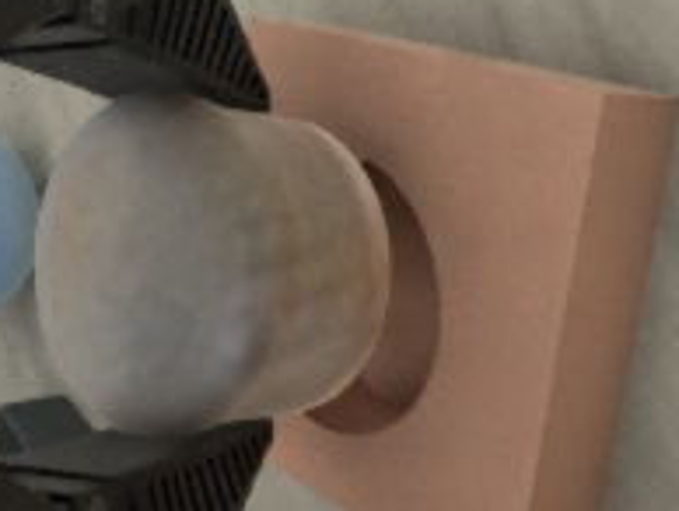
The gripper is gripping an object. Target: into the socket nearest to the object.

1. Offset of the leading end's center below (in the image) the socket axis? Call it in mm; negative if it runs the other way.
-7.9
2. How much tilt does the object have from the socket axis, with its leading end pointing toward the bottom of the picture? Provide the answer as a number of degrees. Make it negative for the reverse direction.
5
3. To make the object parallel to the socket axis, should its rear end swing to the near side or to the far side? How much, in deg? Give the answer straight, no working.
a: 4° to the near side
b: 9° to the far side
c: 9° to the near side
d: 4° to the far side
b
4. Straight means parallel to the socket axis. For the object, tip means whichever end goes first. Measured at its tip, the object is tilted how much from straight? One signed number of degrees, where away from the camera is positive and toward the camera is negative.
+9°
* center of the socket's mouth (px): (331, 293)
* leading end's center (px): (274, 266)
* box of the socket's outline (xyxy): [243, 148, 440, 435]
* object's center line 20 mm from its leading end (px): (209, 265)
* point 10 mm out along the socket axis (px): (299, 299)
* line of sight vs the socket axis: 48°
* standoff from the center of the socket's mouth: 16.4 mm
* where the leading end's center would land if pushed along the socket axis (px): (329, 259)
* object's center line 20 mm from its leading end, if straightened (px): (200, 275)
